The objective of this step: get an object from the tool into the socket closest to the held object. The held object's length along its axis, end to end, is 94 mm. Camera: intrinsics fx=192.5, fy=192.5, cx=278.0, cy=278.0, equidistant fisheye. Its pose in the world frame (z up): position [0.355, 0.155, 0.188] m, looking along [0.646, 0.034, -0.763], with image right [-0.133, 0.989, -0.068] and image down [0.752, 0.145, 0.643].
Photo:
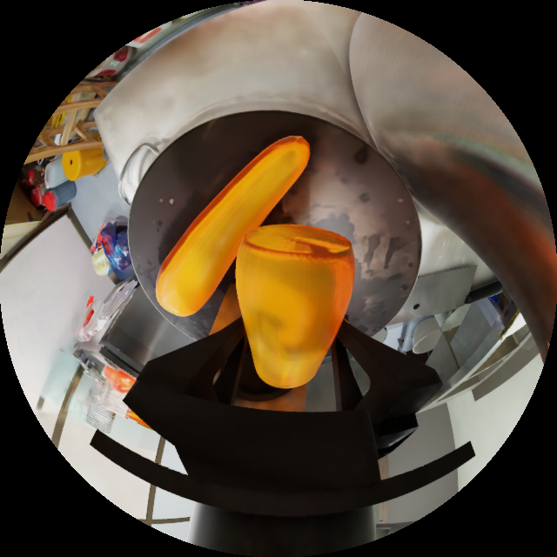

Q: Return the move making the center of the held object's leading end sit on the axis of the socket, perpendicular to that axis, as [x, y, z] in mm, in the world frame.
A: [2.3, -19.2, 0.8]

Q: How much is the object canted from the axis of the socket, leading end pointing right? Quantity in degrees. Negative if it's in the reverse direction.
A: -2

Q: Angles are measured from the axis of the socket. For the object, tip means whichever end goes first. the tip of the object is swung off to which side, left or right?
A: left

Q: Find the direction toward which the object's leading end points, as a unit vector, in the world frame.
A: [0.98, 0.11, 0.19]

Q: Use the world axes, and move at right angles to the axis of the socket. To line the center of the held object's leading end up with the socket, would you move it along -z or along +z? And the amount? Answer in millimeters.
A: +z, 0.8 mm
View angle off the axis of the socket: 24 deg

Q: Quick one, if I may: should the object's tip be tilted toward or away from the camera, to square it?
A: Away

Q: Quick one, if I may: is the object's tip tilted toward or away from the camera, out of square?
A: Toward
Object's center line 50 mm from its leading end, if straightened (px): (291, 325)

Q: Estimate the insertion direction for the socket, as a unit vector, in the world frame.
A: [0.99, 0.12, 0.00]
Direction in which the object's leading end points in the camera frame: [-0.04, 0.87, 0.49]
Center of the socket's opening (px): (260, 366)
